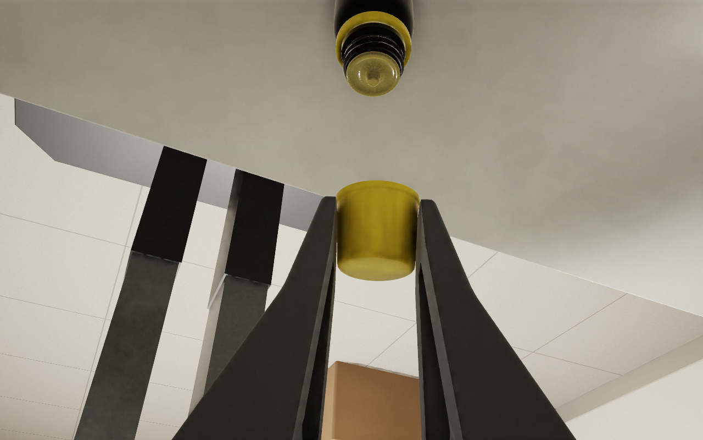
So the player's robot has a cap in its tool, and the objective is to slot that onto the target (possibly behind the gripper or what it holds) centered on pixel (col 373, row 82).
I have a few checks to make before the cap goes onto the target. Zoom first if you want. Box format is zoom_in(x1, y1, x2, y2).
zoom_in(220, 0, 530, 310)
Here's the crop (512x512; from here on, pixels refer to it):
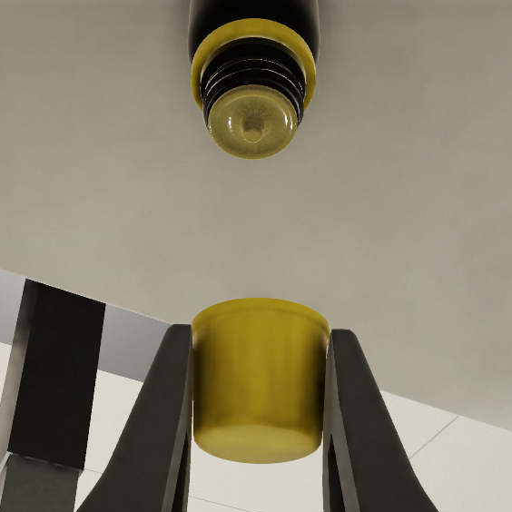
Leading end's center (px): (260, 330)
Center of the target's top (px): (252, 136)
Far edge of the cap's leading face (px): (260, 359)
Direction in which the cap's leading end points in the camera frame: [0.04, -0.91, 0.41]
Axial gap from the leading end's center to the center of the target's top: 37 mm
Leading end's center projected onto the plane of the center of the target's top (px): (260, 172)
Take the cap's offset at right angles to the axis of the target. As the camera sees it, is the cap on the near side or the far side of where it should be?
the far side
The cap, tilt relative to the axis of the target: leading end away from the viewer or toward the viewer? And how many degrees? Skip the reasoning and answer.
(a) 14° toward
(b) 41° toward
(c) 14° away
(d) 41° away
a
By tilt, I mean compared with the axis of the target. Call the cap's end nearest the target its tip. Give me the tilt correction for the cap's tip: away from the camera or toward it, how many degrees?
Away from the camera, 14°
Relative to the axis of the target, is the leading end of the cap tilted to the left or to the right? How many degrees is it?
1° right
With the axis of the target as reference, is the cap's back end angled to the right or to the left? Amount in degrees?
1° left
